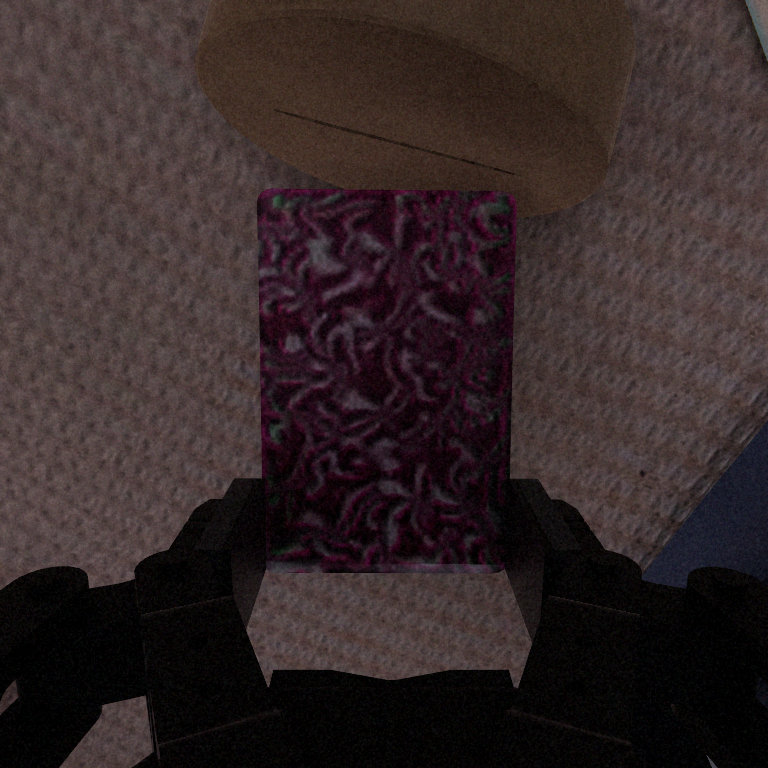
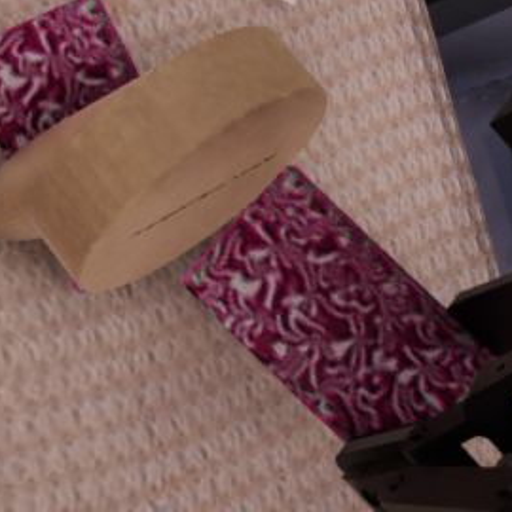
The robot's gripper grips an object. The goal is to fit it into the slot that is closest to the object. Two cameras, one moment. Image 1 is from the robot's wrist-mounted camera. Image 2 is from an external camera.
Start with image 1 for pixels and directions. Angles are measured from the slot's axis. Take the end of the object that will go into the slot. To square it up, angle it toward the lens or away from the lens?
Away from the lens
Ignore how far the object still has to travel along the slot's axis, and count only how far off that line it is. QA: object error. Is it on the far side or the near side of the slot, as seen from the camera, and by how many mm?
Near side, 4.5 mm
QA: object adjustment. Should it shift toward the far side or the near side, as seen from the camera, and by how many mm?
Far side, 4.5 mm
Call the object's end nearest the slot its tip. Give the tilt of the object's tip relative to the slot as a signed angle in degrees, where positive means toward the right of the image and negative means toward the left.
-14°
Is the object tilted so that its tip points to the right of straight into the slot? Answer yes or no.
no
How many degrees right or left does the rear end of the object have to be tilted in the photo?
14° left.
